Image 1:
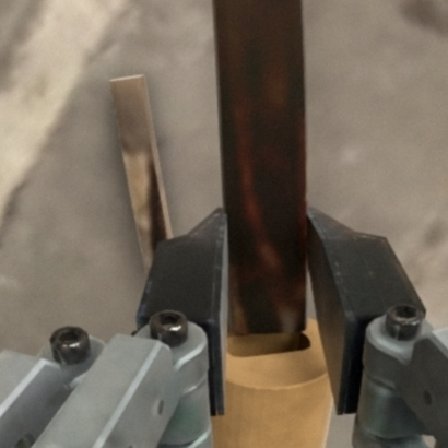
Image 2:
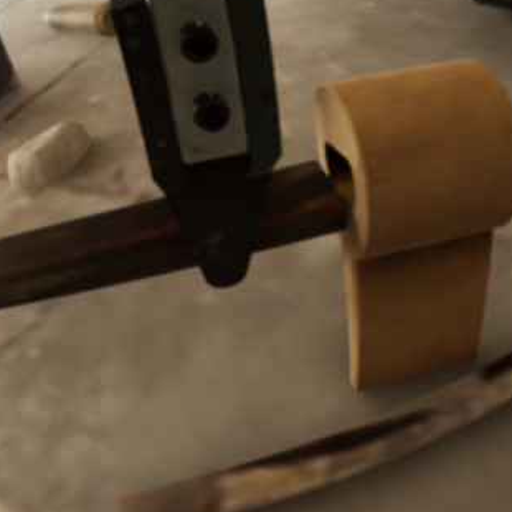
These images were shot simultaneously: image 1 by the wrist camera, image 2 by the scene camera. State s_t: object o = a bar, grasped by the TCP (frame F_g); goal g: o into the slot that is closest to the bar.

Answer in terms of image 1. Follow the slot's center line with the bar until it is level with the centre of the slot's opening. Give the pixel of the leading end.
(267, 333)
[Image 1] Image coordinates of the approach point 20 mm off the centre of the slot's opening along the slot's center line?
(273, 272)
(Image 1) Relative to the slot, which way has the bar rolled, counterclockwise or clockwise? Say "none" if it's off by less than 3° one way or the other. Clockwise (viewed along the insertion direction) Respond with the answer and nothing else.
Clockwise
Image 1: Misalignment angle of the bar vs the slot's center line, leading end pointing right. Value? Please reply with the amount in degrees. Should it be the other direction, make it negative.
4.7
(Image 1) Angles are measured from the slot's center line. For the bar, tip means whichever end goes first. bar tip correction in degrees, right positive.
-4.7
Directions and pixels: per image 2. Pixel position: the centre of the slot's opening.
(339, 172)
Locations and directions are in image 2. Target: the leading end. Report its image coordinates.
(330, 193)
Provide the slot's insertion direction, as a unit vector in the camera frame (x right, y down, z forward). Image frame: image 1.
[-0.04, 0.98, 0.18]
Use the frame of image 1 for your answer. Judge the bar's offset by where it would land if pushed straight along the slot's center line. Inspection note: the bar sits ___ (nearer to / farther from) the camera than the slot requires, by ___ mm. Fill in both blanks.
Farther from, 5 mm
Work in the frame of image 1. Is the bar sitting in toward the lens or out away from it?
out
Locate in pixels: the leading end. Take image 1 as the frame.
(268, 325)
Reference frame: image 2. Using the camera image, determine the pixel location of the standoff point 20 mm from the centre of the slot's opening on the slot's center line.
(249, 191)
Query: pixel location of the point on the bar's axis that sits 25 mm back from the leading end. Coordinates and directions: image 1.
(266, 236)
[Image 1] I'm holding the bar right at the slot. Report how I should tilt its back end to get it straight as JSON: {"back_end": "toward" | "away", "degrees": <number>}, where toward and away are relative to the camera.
{"back_end": "away", "degrees": 1.5}
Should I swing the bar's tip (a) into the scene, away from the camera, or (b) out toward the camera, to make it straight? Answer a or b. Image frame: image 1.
b
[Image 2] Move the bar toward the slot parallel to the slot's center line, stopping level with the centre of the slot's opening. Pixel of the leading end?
(340, 191)
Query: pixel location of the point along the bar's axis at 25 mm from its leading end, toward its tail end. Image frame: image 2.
(220, 219)
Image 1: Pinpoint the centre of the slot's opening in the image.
(267, 343)
